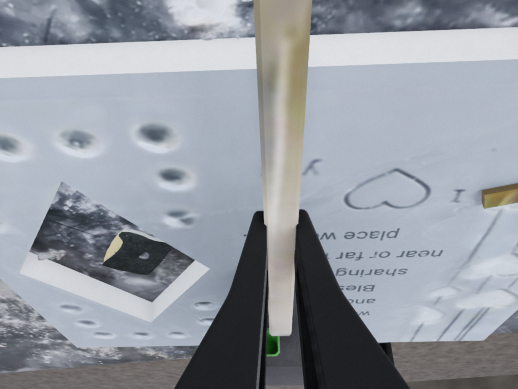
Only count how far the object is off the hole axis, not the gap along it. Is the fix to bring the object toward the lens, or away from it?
Toward the lens, 2 mm.
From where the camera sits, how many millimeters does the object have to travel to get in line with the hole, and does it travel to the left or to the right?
7 mm, to the left
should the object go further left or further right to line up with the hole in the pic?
further left
